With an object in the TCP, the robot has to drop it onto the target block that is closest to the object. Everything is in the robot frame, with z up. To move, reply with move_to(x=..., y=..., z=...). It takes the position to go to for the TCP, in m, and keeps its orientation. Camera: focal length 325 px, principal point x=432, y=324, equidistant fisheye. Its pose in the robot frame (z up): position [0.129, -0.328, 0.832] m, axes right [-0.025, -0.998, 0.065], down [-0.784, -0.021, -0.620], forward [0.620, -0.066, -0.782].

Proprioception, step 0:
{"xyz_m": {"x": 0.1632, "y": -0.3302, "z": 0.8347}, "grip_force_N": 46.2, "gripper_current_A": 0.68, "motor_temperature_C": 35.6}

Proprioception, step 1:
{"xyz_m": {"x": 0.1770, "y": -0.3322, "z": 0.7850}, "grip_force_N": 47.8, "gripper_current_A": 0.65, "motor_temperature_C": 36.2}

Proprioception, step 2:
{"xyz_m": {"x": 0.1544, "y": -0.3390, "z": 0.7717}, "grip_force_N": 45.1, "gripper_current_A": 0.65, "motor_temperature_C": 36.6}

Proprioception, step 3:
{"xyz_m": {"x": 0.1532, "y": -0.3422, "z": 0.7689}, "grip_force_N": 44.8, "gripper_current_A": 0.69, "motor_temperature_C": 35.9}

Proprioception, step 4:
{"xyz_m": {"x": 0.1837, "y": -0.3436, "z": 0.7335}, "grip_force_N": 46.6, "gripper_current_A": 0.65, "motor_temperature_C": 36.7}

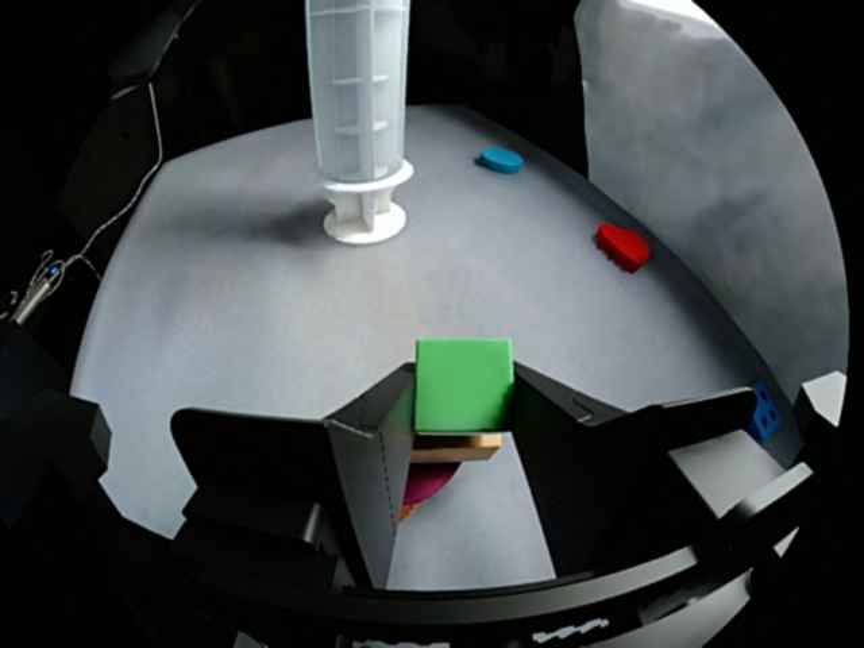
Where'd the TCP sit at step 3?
{"x": 0.1532, "y": -0.3422, "z": 0.7689}
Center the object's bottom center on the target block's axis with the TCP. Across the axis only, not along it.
move_to(x=0.1773, y=-0.3316, z=0.7335)
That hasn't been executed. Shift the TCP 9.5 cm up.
move_to(x=0.1837, y=-0.3436, z=0.8285)
